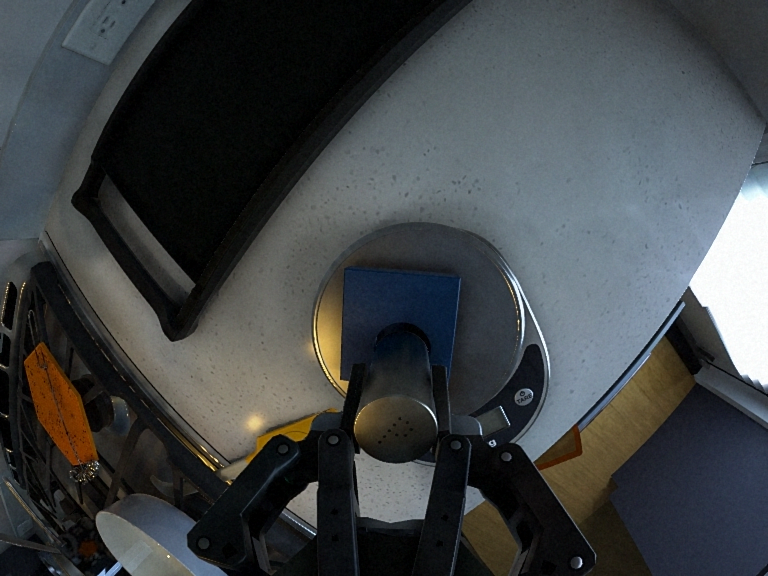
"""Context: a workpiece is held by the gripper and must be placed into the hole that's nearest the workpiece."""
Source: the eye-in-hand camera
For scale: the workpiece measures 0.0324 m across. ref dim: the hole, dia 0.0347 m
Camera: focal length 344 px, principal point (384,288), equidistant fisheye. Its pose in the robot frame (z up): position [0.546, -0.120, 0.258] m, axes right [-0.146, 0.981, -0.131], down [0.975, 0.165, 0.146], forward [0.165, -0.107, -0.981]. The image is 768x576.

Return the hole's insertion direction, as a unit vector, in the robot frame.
[0.00, 0.00, -1.00]
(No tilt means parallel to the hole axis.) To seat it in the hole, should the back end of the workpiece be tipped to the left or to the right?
left
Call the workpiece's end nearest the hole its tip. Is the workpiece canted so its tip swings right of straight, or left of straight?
Left
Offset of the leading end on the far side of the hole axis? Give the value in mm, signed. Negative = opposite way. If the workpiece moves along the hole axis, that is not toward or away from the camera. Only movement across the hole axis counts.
2.5
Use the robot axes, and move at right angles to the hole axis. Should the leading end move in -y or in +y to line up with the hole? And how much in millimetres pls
-y, 0.4 mm
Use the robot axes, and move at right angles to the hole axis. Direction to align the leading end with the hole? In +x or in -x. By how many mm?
-x, 2.5 mm
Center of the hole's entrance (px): (401,350)
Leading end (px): (401,356)
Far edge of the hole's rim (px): (395,375)
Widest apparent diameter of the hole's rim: 57 px
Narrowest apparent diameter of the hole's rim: 54 px
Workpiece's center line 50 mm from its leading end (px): (398,394)
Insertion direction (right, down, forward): [0.13, -0.15, 0.98]
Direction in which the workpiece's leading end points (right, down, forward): [0.07, -0.16, 0.98]
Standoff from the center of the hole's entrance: 4.5 mm
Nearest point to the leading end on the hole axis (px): (401,352)
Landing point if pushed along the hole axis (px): (401,354)
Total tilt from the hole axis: 3°
